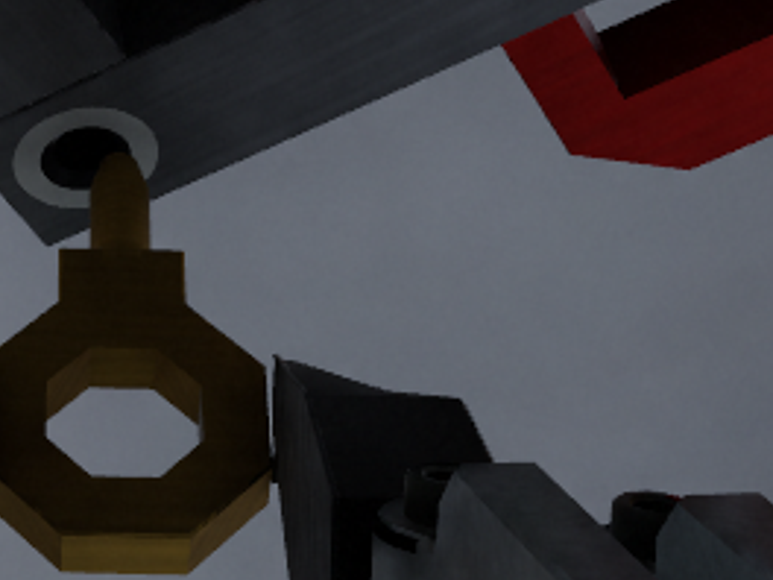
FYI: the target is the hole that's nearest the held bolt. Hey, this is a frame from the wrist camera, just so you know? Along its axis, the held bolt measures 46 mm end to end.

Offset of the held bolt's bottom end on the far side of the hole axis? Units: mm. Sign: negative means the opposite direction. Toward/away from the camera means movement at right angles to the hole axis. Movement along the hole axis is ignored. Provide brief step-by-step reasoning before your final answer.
Leading end at (118, 163), hole at (85, 158)
Gap along the axis ≈ 3.4 mm
Pushed straight in, it lands at (114, 138)
Its miss has a component of 15.2 px closer to the camera
Scale that way ≈ 6.66 px/mm
Offset = 15.2 / 6.66 = 2.3 mm
So: -2.3
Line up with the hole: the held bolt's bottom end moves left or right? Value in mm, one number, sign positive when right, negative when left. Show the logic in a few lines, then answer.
Leading end at (118, 163), hole at (85, 158)
Gap along the axis ≈ 3.4 mm
Pushed straight in, it lands at (114, 138)
Its miss has a component of 31.7 px right
Scale that way ≈ 9.79 px/mm
Offset = 31.7 / 9.79 = 3.2 mm
So: -3.2
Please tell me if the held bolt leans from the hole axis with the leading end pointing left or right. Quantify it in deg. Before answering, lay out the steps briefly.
Leading end at (118, 163)
30 mm back along its center line: (122, 408)
If it were straight, that would be at (162, 406)
The difference has a component of 39.0 px left
At about 10.95 px/mm, that's 39.0 / 10.95 = 3.6 mm
Its tail end leans asin(3.6 / 30) = 7° that way, so its leading end points right
So: 7° right
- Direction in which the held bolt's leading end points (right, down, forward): [0.03, -0.63, 0.77]
